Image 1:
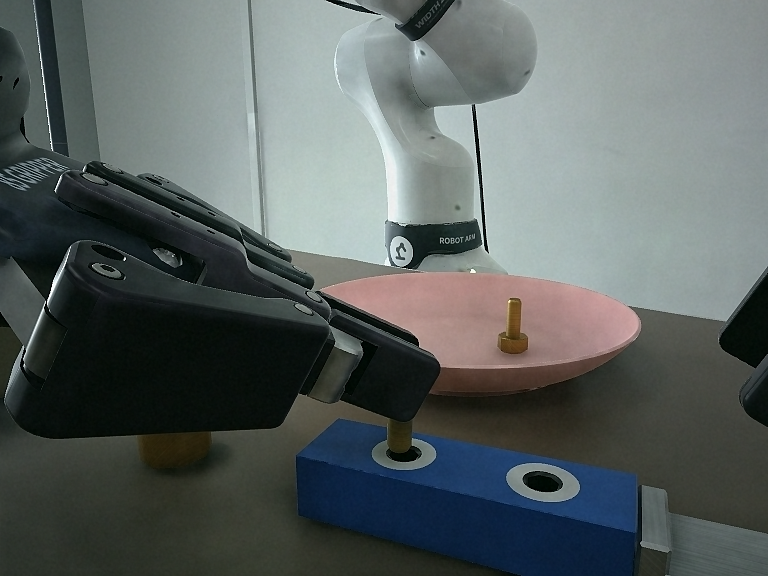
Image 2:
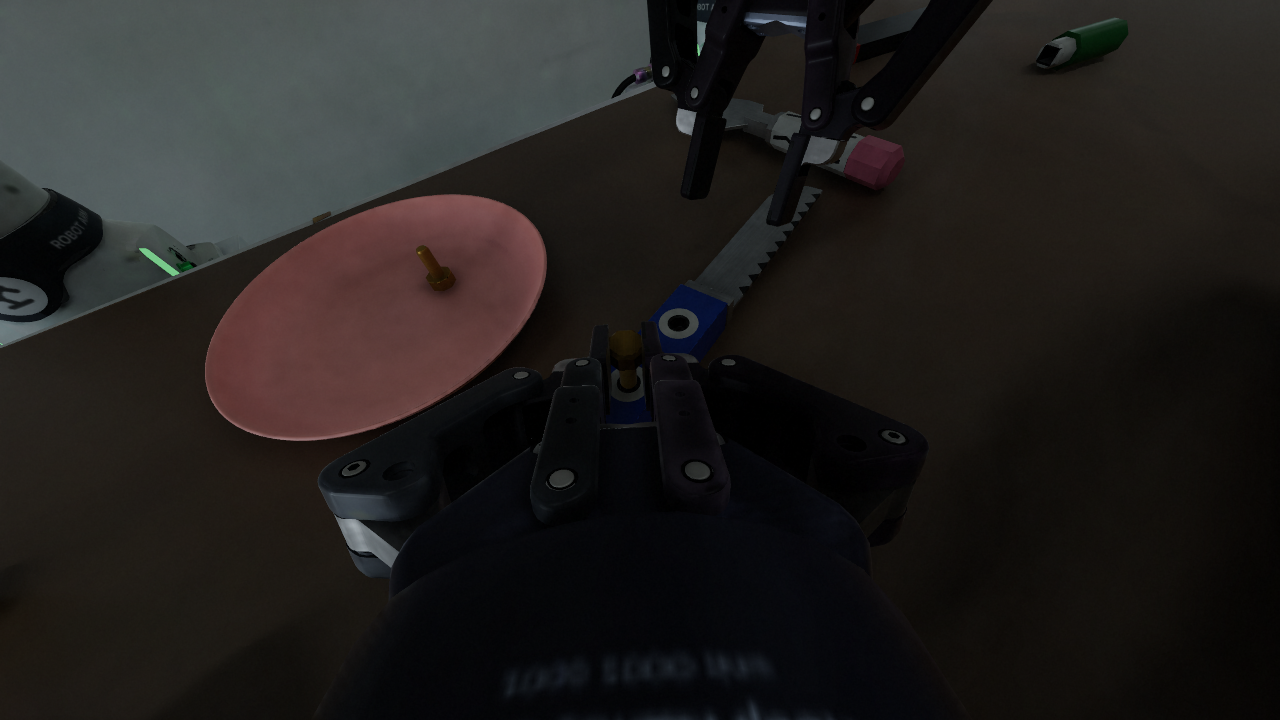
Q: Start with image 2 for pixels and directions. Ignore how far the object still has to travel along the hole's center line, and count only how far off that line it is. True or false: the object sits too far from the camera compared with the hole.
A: False
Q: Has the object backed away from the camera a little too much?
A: No
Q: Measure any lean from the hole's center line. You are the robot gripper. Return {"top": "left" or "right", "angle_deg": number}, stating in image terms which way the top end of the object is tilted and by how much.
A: {"top": "right", "angle_deg": 5}
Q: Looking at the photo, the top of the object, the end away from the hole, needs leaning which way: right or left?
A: left
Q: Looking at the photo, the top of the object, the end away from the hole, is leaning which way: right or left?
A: right
